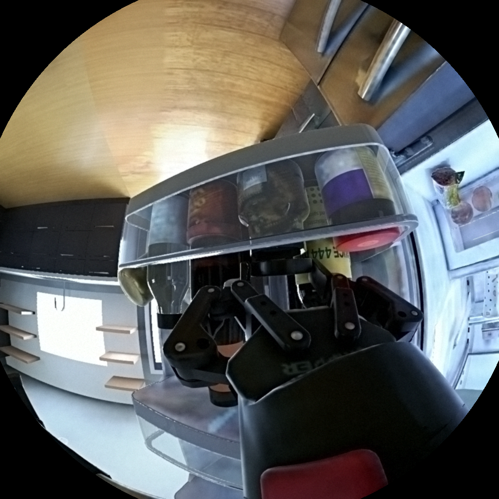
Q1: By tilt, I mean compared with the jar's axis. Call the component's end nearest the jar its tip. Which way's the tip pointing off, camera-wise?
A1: Toward the camera.
